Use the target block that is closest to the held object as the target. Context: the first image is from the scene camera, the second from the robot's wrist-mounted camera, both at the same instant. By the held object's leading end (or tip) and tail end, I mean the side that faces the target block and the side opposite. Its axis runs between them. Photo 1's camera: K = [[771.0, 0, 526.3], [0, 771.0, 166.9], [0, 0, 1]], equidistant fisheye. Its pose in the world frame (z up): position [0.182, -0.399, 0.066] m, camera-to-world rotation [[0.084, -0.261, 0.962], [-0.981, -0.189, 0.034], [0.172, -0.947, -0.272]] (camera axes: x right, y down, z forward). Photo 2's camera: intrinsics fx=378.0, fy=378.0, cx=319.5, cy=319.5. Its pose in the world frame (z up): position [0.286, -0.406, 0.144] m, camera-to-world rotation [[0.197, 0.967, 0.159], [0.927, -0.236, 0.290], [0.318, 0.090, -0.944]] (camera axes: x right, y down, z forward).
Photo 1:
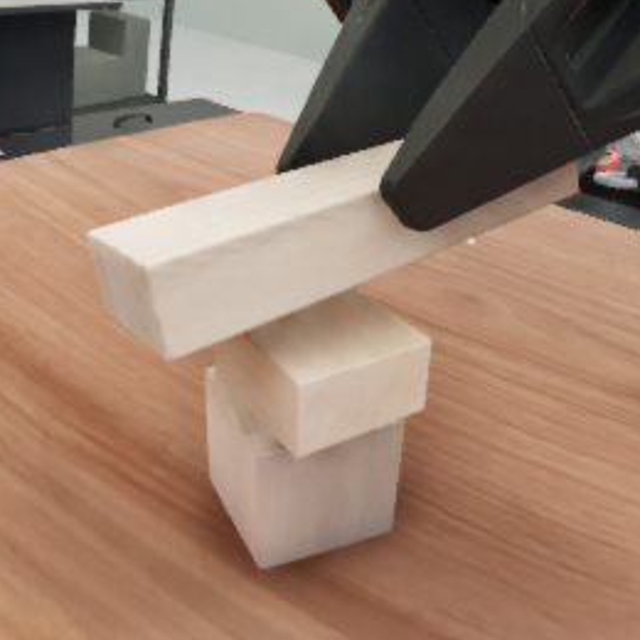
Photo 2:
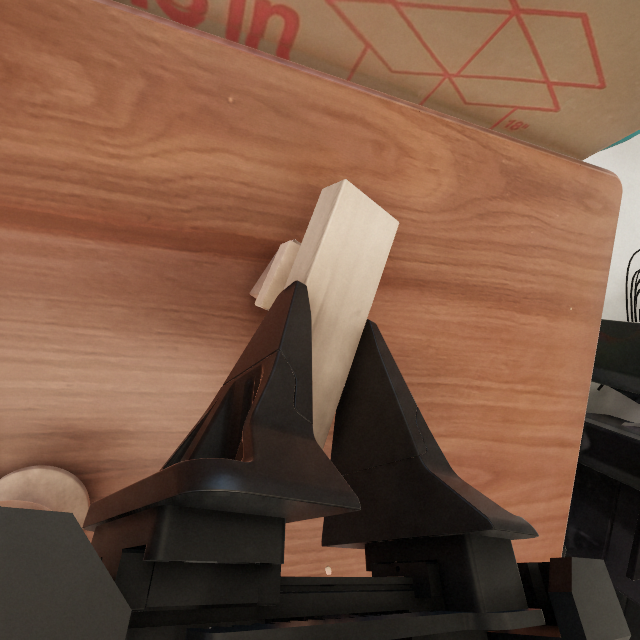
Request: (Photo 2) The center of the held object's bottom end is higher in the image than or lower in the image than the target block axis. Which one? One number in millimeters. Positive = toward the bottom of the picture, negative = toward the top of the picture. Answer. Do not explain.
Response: 10
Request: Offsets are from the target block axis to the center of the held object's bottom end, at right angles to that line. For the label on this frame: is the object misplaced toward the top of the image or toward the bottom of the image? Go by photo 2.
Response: Bottom
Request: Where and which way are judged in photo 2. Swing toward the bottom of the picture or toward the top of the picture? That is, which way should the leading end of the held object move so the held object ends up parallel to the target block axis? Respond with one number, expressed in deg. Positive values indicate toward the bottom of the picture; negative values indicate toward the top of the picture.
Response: -4
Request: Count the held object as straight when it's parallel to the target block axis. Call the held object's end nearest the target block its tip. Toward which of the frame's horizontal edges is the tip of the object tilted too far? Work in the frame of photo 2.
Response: Toward the bottom edge
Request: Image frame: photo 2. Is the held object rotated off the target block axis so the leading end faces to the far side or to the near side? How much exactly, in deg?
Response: 15° to the near side
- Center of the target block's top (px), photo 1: (320, 321)
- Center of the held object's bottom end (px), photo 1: (362, 249)
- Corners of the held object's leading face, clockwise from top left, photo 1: (105, 313), (481, 180), (580, 193), (169, 364)
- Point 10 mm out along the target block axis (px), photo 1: (324, 270)
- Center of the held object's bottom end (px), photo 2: (311, 314)
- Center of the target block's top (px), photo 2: (307, 288)
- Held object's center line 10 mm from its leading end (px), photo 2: (326, 315)
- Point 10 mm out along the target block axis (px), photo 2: (315, 288)
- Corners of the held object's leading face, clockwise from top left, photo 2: (321, 188), (374, 228), (300, 441), (230, 423)
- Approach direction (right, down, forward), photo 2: [-0.32, -0.09, 0.94]
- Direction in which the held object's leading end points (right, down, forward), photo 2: [-0.57, -0.05, 0.82]
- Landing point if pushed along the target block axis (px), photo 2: (302, 312)
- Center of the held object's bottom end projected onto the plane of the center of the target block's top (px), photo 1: (357, 305)
